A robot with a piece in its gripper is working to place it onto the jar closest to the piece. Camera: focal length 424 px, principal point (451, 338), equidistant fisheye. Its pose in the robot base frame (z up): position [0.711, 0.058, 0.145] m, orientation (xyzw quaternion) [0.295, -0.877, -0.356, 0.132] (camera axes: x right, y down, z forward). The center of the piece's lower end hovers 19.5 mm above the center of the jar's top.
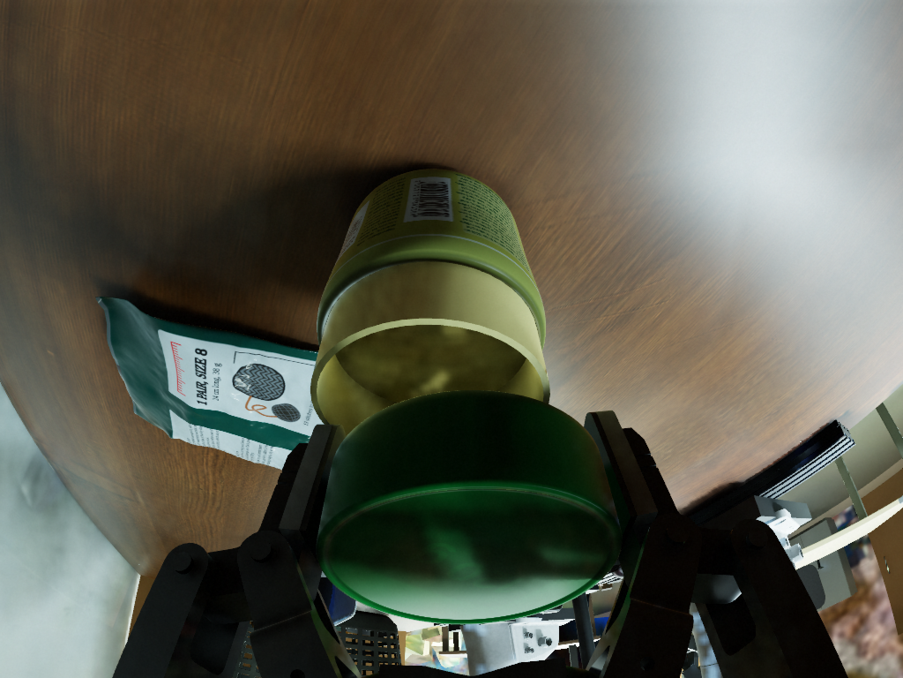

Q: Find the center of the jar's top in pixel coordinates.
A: (429, 408)

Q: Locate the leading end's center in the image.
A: (467, 495)

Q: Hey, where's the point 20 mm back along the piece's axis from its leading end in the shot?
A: (469, 565)

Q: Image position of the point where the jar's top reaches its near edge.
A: (423, 317)

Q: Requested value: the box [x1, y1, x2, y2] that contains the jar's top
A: [309, 317, 548, 465]

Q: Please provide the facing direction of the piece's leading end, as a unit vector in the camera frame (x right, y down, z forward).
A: [0.00, -0.52, 0.85]

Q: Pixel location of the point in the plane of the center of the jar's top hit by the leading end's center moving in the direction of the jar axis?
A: (464, 431)

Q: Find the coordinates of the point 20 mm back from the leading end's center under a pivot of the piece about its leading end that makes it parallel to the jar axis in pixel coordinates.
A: (470, 571)

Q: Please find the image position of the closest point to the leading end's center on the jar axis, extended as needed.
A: (429, 476)

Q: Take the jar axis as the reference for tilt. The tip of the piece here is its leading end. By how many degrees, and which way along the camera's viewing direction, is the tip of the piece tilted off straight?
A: 13.1° away from the camera

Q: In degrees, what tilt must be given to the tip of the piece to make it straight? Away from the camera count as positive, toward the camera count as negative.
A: -13.1°

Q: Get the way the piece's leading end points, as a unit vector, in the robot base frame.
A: [-0.15, 0.17, -0.97]

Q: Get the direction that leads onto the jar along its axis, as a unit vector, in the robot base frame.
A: [0.00, 0.00, -1.00]

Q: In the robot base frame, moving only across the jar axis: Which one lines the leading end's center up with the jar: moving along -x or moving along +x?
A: +x

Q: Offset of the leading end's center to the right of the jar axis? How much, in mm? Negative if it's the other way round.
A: 9.0

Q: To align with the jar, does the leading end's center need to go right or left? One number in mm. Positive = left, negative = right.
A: 9.0

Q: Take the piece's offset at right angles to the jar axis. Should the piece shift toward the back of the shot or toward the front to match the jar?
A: Toward the front

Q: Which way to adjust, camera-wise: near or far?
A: Near.

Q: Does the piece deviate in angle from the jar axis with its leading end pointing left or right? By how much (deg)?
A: Right, 0.9 degrees

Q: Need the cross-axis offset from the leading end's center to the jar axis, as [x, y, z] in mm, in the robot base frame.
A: [13.9, -3.2, 0.0]

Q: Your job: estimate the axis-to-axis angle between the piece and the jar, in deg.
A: 13.1 degrees
